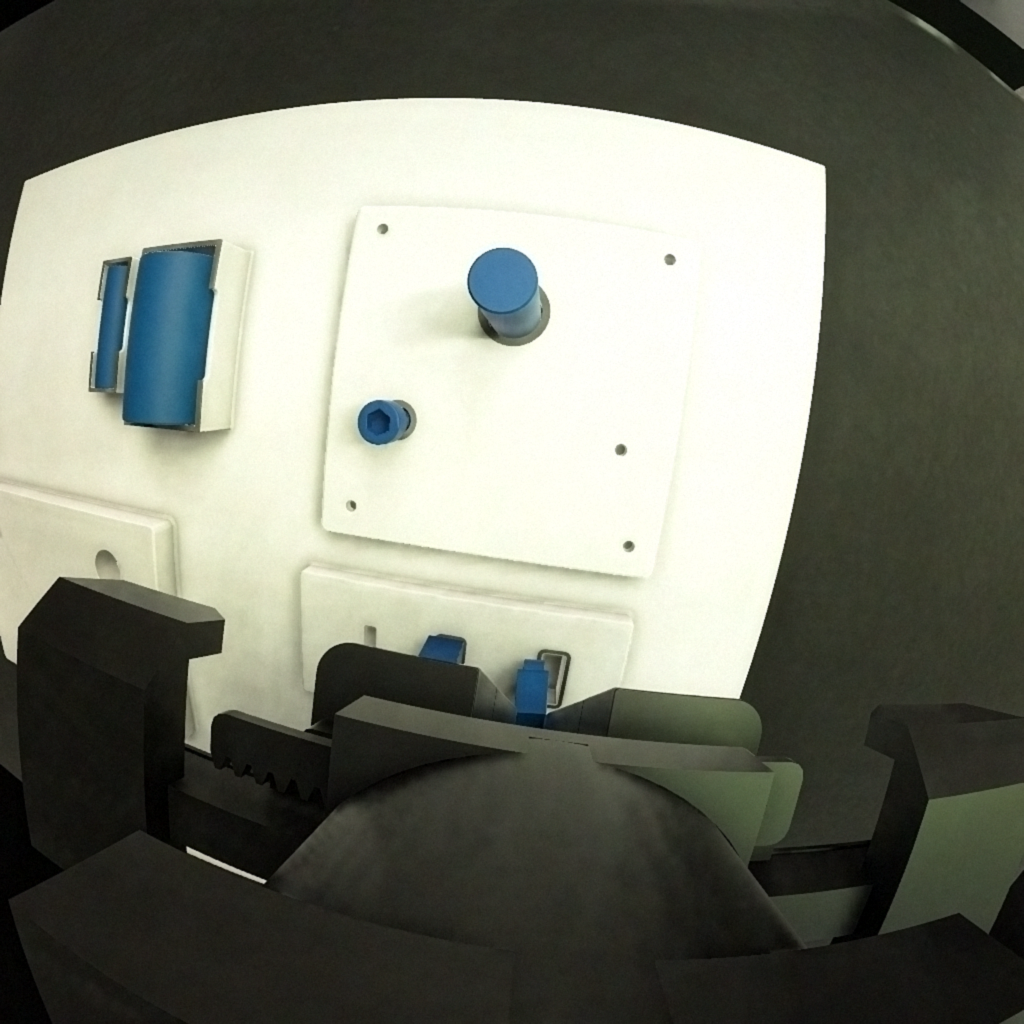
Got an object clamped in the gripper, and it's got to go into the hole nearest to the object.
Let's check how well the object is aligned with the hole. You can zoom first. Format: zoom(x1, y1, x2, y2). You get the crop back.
zoom(470, 620, 620, 770)
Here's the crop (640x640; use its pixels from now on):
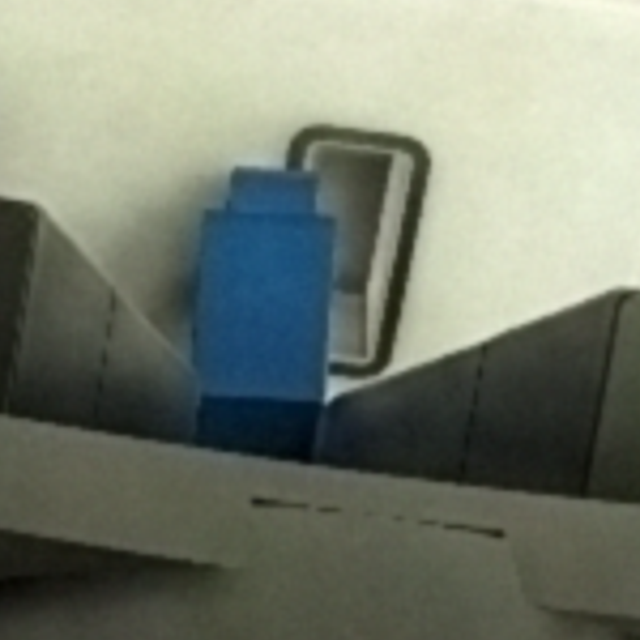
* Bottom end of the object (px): (271, 267)
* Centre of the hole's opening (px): (341, 256)
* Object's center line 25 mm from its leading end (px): (254, 446)
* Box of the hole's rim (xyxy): [276, 144, 408, 361]
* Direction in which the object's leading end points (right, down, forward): [0.09, -0.21, 0.97]
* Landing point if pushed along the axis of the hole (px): (273, 250)

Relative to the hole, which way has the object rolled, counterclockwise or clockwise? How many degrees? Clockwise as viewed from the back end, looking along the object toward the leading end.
Counterclockwise, 6°

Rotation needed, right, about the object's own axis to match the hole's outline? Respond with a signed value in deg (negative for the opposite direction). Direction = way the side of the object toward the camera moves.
6

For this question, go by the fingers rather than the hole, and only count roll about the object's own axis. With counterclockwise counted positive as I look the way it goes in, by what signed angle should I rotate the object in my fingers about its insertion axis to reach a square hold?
-6°

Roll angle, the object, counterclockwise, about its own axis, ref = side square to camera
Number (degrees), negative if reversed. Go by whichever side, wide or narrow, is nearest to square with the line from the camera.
3
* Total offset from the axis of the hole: 5.5 mm
